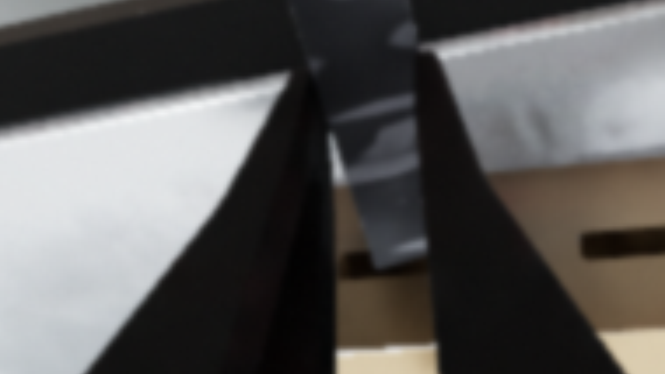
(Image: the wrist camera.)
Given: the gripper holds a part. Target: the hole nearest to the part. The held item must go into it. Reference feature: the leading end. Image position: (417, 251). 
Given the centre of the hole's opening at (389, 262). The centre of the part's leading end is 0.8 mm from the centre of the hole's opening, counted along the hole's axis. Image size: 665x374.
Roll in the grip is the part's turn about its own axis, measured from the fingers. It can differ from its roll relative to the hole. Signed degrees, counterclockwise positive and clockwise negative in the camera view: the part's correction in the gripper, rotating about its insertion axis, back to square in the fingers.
-10.7°

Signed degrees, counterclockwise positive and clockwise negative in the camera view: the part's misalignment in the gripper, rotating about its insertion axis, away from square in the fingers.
10.7°

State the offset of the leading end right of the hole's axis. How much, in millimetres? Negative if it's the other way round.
6

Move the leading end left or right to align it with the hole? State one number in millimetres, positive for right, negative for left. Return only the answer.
-6

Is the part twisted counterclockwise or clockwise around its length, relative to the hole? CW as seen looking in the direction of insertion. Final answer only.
Counterclockwise

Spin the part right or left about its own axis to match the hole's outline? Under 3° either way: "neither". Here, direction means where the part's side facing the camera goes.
Left

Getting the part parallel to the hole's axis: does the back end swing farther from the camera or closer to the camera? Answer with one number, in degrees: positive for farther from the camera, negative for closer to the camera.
-0.1
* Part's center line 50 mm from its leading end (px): (373, 91)
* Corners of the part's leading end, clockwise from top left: (372, 255), (458, 230), (463, 246), (375, 271)
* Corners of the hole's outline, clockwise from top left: (339, 253), (438, 244), (440, 272), (338, 280)
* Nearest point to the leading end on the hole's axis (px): (388, 260)
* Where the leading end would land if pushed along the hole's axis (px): (418, 253)
